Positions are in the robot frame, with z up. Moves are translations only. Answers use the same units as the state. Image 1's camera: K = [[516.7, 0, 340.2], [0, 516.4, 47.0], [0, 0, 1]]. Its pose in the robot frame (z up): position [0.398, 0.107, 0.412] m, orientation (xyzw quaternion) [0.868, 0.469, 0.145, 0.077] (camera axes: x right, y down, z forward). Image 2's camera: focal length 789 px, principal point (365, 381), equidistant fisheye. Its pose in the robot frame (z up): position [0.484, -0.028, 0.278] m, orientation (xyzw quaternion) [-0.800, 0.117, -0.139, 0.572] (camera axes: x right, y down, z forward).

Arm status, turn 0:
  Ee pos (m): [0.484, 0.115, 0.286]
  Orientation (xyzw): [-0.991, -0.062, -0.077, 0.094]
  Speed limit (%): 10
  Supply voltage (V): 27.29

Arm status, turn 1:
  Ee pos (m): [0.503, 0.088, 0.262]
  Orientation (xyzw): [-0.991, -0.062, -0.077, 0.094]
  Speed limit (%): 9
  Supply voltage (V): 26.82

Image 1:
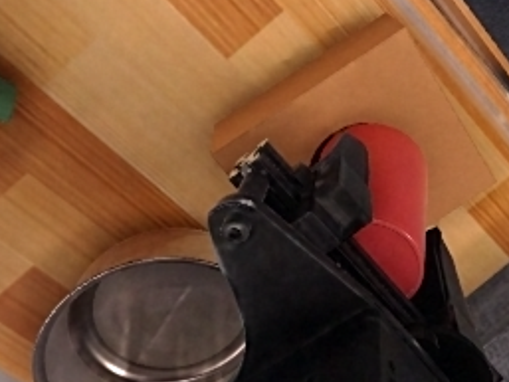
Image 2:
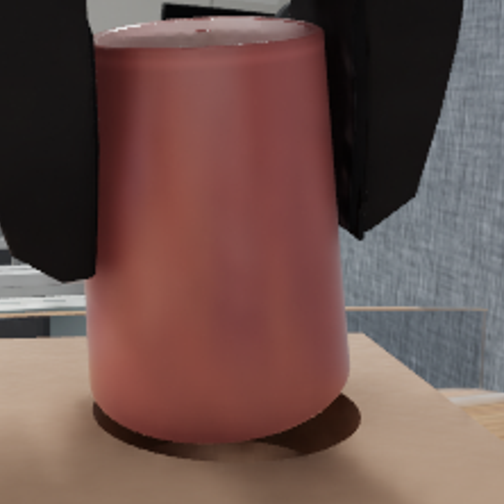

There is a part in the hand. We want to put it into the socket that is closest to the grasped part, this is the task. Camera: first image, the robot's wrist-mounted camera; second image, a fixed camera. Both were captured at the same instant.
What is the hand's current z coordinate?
0.262 m
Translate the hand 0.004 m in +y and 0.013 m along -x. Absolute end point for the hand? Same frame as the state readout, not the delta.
[0.490, 0.092, 0.262]
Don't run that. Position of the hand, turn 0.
[0.484, 0.115, 0.286]
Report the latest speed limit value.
9%
